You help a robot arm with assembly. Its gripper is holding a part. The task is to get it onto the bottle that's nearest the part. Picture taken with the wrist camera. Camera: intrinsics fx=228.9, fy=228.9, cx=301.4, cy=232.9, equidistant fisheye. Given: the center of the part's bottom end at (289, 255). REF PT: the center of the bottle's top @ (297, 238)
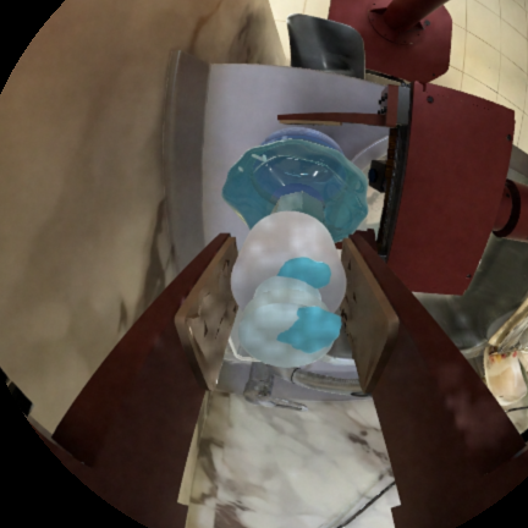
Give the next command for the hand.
Swing the part's tail end 6.9 degrees away from the camera, pivoting on its leading end. Shift the part 2.4 mm right. Then guide it straight on.

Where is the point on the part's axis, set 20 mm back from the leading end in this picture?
(288, 289)

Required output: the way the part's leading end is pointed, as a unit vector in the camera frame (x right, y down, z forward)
[-0.03, -0.36, 0.93]

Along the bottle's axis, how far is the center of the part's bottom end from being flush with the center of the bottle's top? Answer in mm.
11.9 mm

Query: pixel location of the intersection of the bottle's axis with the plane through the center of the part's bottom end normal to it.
(296, 255)

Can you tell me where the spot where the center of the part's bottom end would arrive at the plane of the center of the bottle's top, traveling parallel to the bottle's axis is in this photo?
(291, 238)
